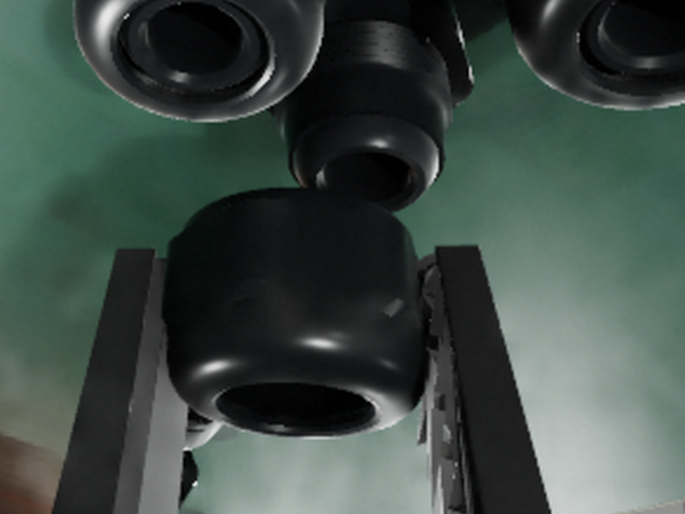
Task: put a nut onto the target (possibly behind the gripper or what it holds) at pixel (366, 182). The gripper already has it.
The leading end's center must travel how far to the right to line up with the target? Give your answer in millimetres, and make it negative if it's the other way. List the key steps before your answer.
Leading end at (294, 245), target at (366, 182)
Gap along the axis ≈ 13.1 mm
Pushed straight on, it lands at (295, 181)
Its miss has a component of 71.2 px to the left
Scale that way ≈ 5.81 px/mm
Offset = 71.2 / 5.81 = 12.3 mm
Final answer: 12.3
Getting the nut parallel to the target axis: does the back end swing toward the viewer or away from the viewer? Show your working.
If it were straight, the nut would be seen about 57° from end-on
It's seen about 63° from end-on
Its back end leans 63 - 57 = 6° away from the viewer, so its leading end points toward the viewer
Final answer: Toward
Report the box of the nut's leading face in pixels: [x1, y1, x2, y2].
[179, 185, 413, 294]
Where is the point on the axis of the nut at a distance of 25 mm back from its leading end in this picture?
(294, 401)
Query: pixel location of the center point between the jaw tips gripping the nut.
(296, 307)
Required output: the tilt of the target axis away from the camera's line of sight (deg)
53°
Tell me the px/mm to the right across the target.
5.9
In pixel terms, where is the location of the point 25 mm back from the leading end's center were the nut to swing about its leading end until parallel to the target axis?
(292, 393)
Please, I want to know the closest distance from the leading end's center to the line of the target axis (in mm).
12.2 mm
